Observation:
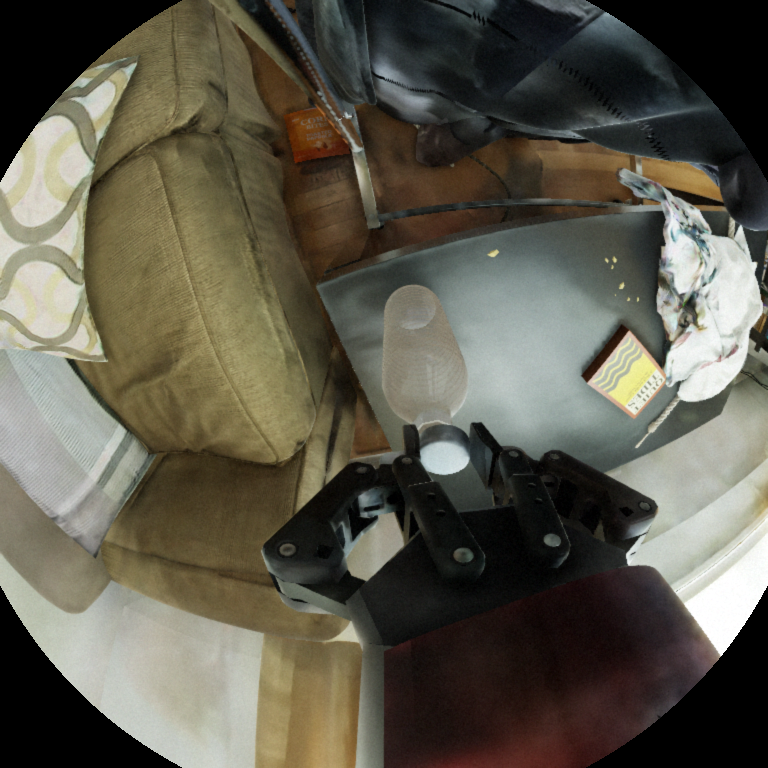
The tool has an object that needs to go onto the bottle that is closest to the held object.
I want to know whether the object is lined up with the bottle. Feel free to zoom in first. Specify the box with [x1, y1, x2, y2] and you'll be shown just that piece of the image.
[380, 390, 480, 490]
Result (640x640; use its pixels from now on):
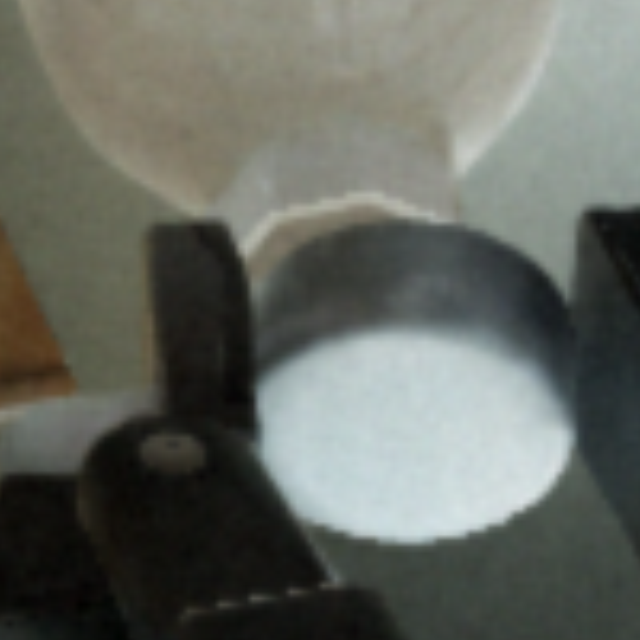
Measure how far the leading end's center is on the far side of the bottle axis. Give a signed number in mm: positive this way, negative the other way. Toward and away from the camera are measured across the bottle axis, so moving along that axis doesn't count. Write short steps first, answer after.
Leading end at [409, 336], bottle at [344, 288]
Gap along the axis ≈ 4.9 mm
Pushed straight on, it lands at [401, 297]
Its miss has a component of 19.6 px away from the camera
Scale that way ≈ 7.41 px/mm
Offset = 19.6 / 7.41 = 2.6 mm
=> 2.6
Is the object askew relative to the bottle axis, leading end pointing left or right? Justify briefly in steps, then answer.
Leading end at [409, 336]
10 mm back along its center line: [402, 418]
If it were straight, that would be at [424, 419]
The difference has a component of 22.0 px left
At about 11.45 px/mm, that's 22.0 / 11.45 = 1.9 mm
Its rear end leans asin(1.9 / 10) = 11° that way, so its leading end points right
=> right
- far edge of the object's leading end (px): [424, 443]
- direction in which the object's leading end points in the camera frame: [0.20, -0.57, 0.79]
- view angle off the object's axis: 46°
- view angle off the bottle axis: 46°
